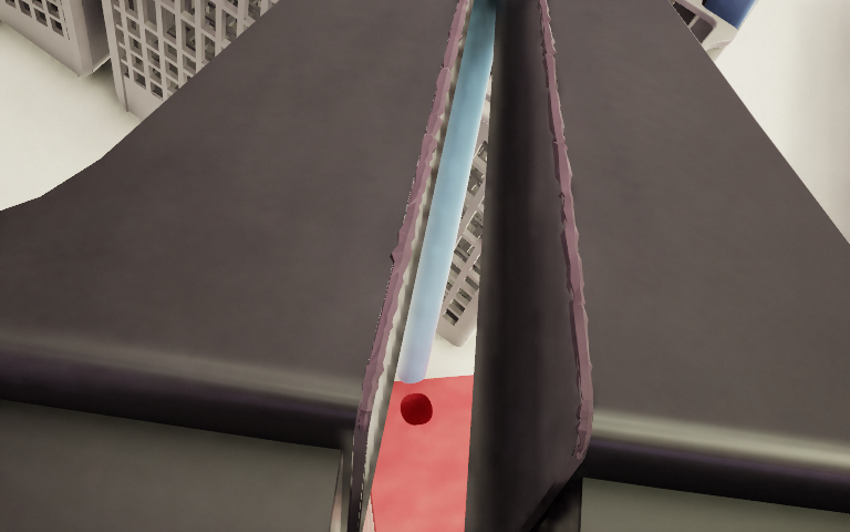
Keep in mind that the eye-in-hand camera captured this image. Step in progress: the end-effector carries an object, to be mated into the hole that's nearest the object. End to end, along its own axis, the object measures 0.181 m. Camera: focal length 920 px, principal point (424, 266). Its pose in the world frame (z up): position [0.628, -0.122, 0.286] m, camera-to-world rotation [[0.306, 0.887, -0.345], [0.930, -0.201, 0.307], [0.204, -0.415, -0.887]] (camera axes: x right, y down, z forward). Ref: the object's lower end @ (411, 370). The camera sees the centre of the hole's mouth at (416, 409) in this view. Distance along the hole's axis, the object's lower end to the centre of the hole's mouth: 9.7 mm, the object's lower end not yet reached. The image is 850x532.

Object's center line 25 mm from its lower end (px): (417, 336)
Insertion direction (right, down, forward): [-0.20, 0.41, 0.89]
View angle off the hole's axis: 20°
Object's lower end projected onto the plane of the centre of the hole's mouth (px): (404, 382)
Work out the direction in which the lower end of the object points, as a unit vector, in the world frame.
[0.03, 0.13, -0.99]
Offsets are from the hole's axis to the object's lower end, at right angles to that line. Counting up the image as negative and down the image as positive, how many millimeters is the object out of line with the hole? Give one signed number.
-7.0 mm
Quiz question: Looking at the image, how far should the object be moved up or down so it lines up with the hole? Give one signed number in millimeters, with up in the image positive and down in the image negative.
-7.0 mm
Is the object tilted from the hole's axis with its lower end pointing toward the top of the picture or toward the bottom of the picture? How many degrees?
0°
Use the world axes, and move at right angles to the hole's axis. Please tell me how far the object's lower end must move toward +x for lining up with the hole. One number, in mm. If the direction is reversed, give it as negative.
7.7
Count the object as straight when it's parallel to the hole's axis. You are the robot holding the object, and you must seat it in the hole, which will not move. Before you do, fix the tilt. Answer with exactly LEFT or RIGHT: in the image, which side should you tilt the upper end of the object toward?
RIGHT
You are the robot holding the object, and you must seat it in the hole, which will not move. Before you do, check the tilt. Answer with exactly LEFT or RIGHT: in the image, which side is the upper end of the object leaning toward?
LEFT
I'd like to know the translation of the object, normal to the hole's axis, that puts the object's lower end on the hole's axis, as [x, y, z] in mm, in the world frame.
[7.7, 1.0, 0.0]
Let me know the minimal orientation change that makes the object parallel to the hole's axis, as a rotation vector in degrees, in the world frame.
[-7, 2, 0]
